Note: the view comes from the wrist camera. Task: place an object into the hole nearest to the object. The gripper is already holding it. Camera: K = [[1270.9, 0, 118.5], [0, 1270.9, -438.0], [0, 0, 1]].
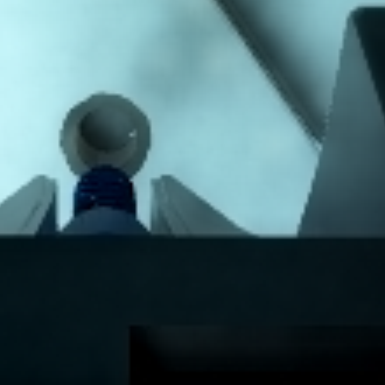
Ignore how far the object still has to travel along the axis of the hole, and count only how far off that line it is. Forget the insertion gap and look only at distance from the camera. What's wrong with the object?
Too far from the camera.

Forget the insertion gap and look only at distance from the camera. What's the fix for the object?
Move it toward the camera.

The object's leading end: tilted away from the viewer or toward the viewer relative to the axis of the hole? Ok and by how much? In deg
Toward, 3 degrees

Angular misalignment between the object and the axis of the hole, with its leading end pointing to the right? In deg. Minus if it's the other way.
-1
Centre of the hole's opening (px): (105, 139)
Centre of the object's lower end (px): (104, 196)
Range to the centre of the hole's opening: 19.9 cm
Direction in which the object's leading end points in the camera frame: [0.00, 0.12, 0.99]
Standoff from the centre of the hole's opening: 12 mm
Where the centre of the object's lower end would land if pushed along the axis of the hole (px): (106, 168)
